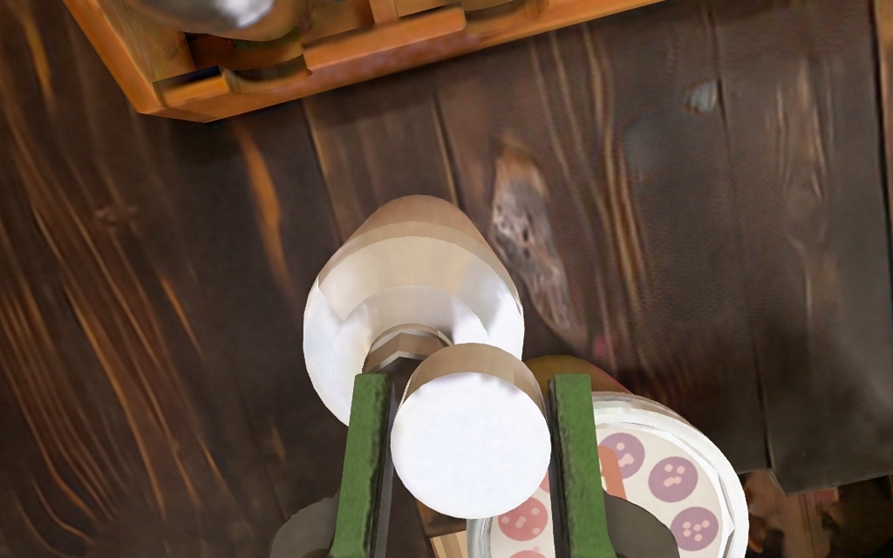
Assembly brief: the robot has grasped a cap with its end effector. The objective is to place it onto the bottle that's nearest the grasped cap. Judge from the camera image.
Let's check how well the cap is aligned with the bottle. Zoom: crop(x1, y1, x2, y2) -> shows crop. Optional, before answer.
crop(320, 160, 680, 520)
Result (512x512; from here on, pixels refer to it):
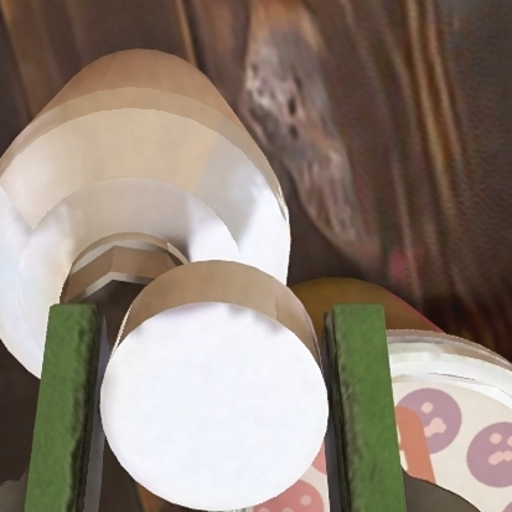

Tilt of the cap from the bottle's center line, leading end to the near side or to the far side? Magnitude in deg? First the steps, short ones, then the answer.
If it were straight, the cap would be seen about 24° from end-on
It's seen about 25° from end-on
Its tail end leans 25 - 24 = 1° to the far side, so its leading end points to the near side
So: Near side, 1°

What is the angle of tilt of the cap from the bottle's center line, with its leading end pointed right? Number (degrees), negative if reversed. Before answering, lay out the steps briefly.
Leading end at [217, 354]
20 mm back along its center line: [212, 414]
If it were straight, that would be at [227, 411]
The difference has a component of 15.4 px left
At about 7.0 px/mm, that's 15.4 / 7.0 = 2.2 mm
Its tail end leans asin(2.2 / 20) = 6° that way, so its leading end points right
So: 6

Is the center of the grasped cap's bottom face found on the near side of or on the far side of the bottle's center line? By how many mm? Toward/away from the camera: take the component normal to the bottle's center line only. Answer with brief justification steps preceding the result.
Leading end at [217, 354], bottle at [127, 342]
Gap along the axis ≈ 16.4 mm
Pushed straight on, it lands at [210, 318]
Its miss has a component of 18.6 px to the near side
Scale that way ≈ 5.15 px/mm
Offset = 18.6 / 5.15 = 3.6 mm
So: Near side, 3.6 mm

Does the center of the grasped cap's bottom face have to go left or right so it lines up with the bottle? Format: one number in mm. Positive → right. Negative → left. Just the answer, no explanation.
-15.4

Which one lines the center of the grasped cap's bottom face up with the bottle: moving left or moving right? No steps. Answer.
Left

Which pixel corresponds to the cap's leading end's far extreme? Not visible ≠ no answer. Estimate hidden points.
[221, 445]

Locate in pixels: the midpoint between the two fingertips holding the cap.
[214, 339]

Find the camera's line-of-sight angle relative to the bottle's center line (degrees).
22°

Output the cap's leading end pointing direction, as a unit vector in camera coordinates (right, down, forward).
[0.08, -0.22, 0.97]
